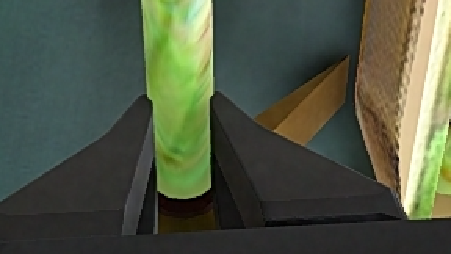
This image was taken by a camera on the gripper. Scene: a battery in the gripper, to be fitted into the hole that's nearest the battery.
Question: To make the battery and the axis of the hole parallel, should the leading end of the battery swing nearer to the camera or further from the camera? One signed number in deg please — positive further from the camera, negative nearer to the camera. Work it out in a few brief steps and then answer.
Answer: If it were straight, the battery would be seen about 46° from end-on
It's seen about 51° from end-on
Its rear end leans 51 - 46 = 5° further from the camera, so its leading end points nearer to the camera
Final answer: +5

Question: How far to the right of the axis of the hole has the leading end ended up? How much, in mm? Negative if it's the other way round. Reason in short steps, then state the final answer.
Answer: Leading end at [183, 182], hole at [184, 188]
Gap along the axis ≈ 1.9 mm
Pushed straight in, it lands at [183, 188]
Its miss has a component of 0.2 px to the left
Scale that way ≈ 4.44 px/mm
Offset = 0.2 / 4.44 = 0.0 mm
Final answer: 0.0
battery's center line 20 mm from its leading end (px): [180, 108]
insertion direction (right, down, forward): [-0.01, 0.83, 0.55]
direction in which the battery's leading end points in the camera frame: [0.01, 0.88, 0.48]
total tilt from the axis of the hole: 5°
